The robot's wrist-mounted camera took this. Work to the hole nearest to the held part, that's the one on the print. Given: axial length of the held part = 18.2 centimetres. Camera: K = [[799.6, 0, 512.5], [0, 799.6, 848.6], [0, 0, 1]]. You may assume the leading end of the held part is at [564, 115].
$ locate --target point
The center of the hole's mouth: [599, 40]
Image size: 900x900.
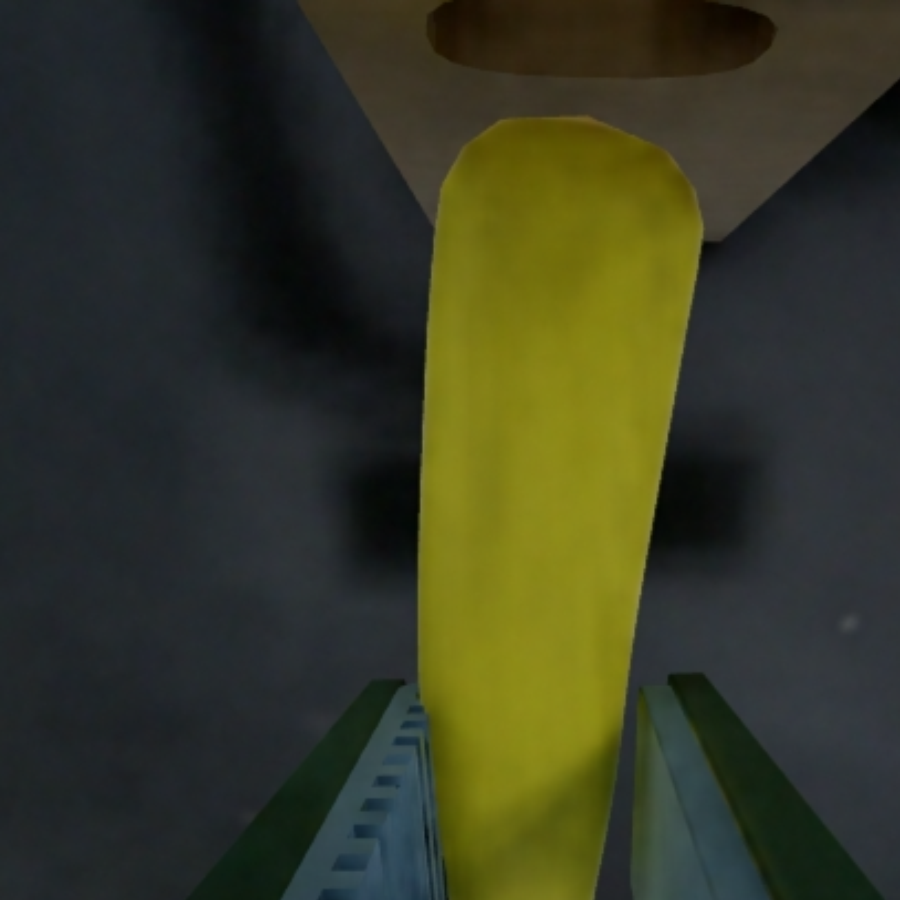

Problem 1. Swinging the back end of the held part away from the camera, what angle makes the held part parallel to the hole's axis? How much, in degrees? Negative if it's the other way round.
0

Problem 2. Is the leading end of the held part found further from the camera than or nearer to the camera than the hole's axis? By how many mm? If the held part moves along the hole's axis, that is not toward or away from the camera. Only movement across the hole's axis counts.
2.0 mm nearer

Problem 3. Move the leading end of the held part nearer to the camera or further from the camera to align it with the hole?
Further

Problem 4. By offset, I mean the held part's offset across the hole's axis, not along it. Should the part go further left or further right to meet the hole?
right

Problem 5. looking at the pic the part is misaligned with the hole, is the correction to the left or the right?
to the right

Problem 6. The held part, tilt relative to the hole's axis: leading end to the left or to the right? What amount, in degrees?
1° right

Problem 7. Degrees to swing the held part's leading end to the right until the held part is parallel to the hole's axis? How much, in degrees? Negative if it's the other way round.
-1

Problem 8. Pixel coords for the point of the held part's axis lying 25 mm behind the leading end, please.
[544, 507]

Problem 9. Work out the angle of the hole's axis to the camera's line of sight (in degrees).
74

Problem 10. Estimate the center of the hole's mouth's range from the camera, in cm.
7.8 cm

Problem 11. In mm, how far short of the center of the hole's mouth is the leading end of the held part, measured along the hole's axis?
4.4 mm

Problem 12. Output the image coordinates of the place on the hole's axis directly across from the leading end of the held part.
[594, 124]

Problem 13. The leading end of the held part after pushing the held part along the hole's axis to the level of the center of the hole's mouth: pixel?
[568, 28]

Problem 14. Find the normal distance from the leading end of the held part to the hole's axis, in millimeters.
2.9
